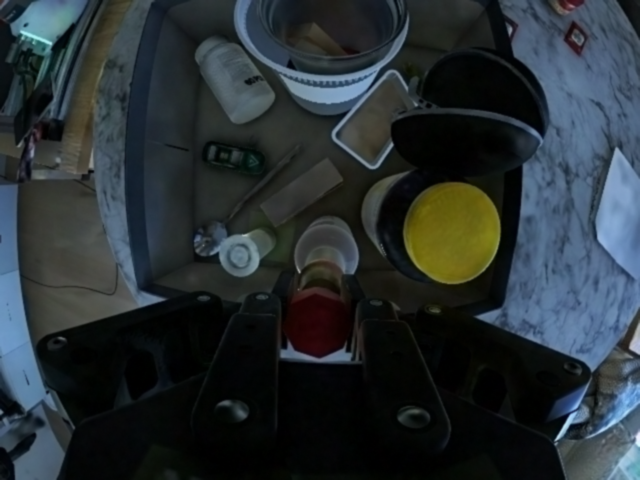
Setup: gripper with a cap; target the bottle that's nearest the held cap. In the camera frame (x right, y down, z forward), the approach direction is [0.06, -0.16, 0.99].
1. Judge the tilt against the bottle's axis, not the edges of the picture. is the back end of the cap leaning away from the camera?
no

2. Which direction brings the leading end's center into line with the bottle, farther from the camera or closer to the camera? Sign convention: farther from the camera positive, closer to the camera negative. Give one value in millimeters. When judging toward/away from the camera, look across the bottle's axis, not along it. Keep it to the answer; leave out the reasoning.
-0.5

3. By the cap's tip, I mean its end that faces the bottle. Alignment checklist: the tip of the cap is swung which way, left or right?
left
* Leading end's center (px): (317, 316)
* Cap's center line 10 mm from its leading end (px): (317, 323)
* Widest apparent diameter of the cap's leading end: 59 px
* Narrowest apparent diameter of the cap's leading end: 56 px
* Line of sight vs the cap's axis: 16°
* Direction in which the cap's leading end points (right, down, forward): [-0.02, -0.01, 1.00]
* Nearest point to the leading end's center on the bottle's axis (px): (317, 315)
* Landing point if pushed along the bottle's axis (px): (320, 297)
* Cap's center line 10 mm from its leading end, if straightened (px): (315, 327)
